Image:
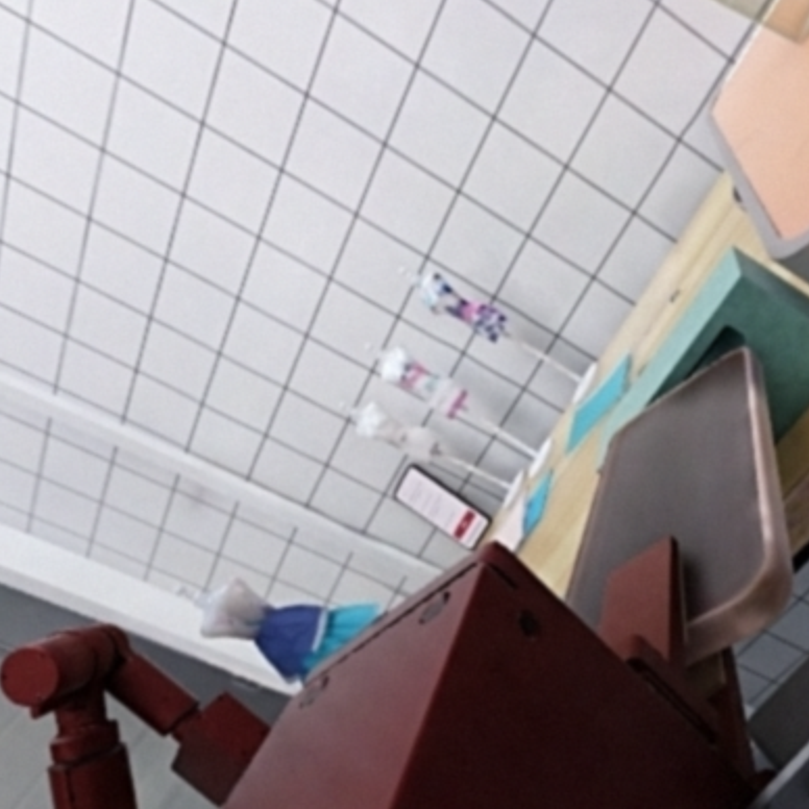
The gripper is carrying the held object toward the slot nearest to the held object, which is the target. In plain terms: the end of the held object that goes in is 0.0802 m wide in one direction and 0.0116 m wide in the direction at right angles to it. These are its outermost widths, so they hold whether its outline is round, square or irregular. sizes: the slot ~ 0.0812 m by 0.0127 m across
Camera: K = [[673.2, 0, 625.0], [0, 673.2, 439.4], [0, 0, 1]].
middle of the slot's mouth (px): (685, 398)
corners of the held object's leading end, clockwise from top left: (621, 423), (734, 346), (748, 365), (636, 439)
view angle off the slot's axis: 28.5°
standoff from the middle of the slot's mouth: 0.0023 m
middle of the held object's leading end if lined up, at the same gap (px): (685, 401)
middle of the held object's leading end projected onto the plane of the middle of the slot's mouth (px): (682, 392)
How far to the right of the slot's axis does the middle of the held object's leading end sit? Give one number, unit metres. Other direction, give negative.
-0.0012
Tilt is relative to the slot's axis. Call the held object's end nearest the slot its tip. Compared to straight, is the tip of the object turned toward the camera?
No
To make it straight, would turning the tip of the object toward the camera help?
Yes
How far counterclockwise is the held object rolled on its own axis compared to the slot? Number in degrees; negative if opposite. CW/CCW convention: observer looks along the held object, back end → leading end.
-18.8
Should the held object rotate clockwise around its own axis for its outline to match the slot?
no
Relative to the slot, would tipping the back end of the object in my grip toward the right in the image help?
Yes
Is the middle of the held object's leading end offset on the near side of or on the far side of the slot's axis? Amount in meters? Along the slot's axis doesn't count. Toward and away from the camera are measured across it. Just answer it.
0.0032 m to the near side
